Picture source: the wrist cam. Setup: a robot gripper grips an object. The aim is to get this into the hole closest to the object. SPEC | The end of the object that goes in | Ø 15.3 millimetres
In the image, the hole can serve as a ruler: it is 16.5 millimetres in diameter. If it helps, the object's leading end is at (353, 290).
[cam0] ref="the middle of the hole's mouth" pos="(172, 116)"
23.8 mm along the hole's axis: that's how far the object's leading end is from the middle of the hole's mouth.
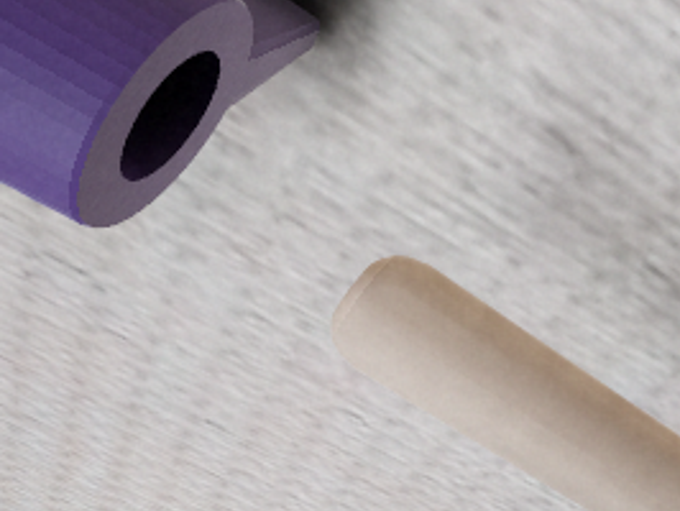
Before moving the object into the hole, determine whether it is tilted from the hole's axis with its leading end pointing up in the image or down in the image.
up
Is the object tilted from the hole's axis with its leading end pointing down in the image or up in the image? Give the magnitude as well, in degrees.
3° up
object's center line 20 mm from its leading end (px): (504, 384)
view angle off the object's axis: 84°
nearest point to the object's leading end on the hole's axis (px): (385, 241)
